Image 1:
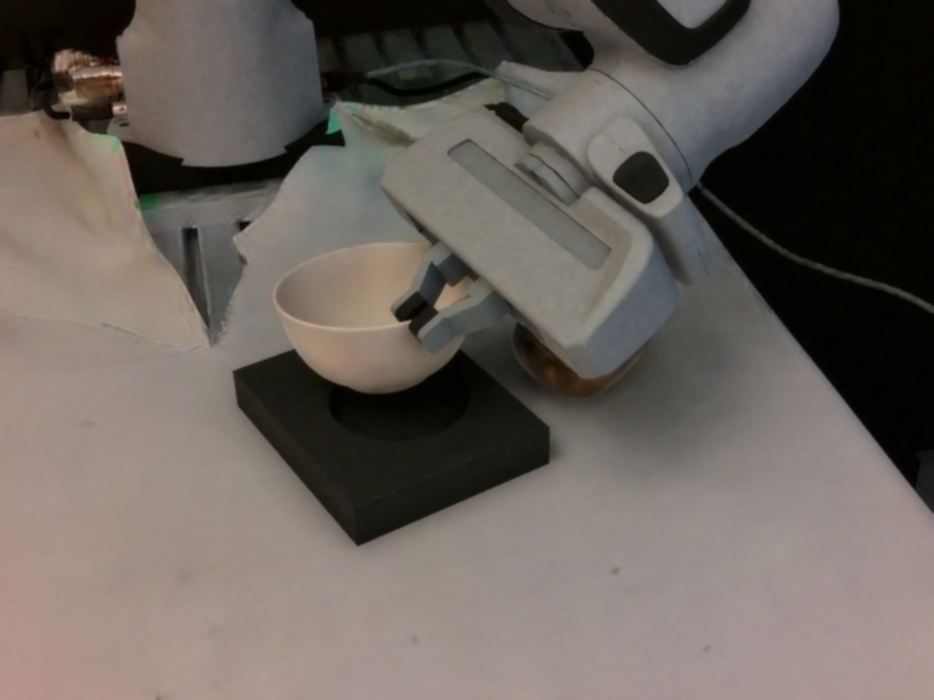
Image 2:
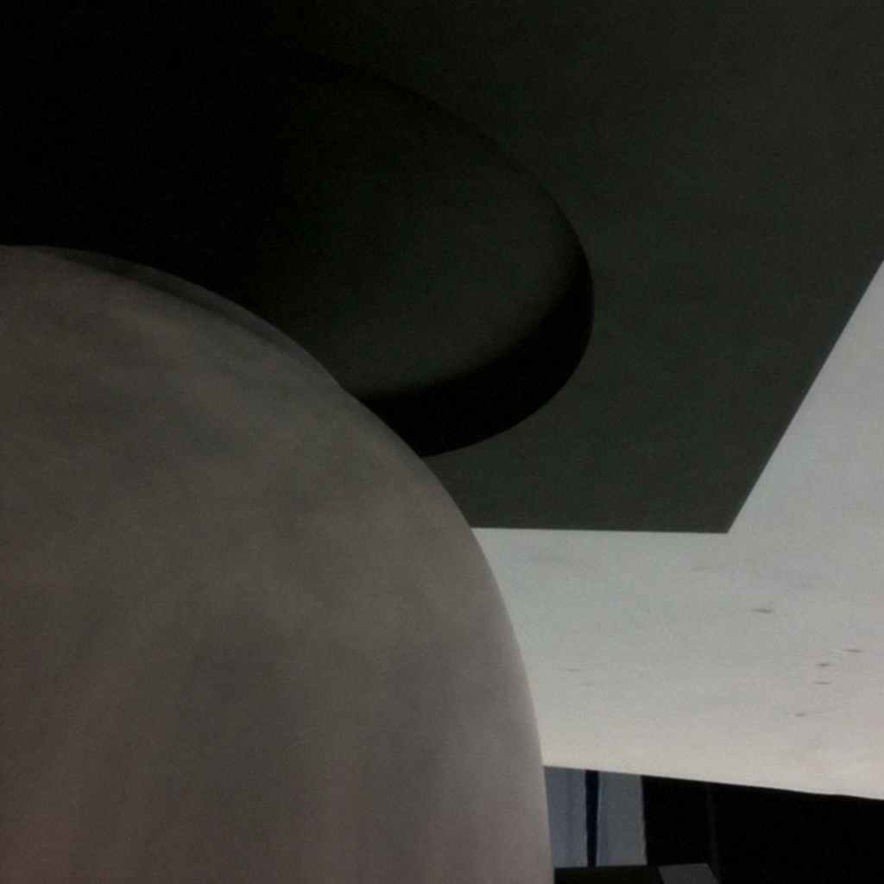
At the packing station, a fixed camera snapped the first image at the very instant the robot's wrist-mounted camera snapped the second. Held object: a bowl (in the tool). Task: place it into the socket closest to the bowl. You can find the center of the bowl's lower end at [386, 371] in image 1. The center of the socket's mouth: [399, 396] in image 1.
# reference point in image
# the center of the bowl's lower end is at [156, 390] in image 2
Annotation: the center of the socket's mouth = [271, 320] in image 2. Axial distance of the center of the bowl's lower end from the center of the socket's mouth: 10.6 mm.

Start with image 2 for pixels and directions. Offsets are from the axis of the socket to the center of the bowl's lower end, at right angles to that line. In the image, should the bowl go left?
No

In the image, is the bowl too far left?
Yes

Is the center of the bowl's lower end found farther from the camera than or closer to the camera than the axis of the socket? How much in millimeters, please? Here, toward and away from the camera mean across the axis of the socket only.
Farther, 5.9 mm

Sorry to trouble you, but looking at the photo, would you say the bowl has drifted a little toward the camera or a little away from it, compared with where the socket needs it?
away

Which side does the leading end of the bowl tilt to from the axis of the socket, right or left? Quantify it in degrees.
Right, 7°
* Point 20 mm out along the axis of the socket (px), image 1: [397, 369]
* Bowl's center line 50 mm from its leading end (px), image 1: [376, 295]
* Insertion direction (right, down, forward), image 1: [0.02, 0.83, 0.56]
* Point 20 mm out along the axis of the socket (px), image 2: [245, 455]
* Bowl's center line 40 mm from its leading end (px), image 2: [23, 706]
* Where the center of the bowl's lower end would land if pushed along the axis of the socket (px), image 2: [174, 322]
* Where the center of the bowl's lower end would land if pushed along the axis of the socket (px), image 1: [387, 386]

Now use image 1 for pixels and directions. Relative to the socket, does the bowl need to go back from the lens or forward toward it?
Forward toward the lens, 11.7 mm.
